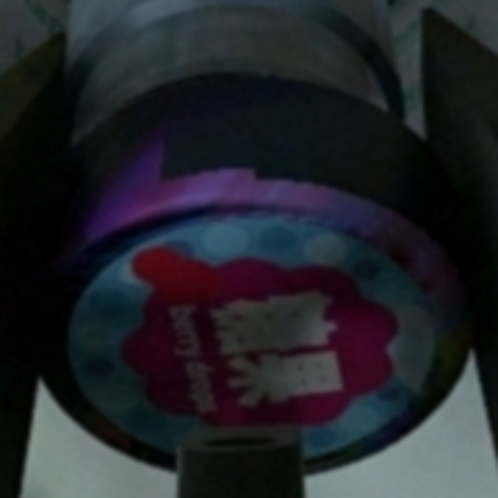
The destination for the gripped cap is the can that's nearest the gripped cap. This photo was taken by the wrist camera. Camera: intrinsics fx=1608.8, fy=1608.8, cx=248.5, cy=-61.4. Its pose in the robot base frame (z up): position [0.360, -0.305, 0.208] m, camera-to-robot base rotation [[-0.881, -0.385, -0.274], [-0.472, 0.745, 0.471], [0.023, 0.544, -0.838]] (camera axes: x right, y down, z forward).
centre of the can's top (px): (233, 203)
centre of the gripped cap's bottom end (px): (249, 234)
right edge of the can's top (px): (400, 198)
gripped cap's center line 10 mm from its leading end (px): (251, 298)
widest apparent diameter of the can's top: 332 px
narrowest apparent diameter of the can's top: 248 px
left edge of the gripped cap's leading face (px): (39, 238)
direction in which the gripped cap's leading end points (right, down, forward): [-0.01, -0.58, 0.82]
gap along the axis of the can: 5.4 mm
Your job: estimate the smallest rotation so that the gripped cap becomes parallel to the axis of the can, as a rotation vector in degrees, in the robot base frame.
[2, 1, 0]
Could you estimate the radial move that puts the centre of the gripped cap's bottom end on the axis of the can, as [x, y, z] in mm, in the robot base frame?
[1.7, 0.9, 0.0]
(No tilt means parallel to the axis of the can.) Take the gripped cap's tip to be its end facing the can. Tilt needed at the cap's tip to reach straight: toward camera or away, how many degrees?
Away, 2°
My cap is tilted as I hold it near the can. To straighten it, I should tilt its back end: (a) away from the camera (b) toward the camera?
b
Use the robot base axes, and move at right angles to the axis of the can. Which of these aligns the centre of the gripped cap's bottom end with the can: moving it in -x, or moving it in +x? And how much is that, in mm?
1.7 mm +x
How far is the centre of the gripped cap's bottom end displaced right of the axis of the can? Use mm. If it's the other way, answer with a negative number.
1.9
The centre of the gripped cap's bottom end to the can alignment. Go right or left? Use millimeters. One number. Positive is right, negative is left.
-1.9
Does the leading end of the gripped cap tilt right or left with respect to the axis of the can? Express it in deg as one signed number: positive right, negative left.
1
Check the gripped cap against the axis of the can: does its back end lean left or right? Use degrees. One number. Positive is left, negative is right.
1
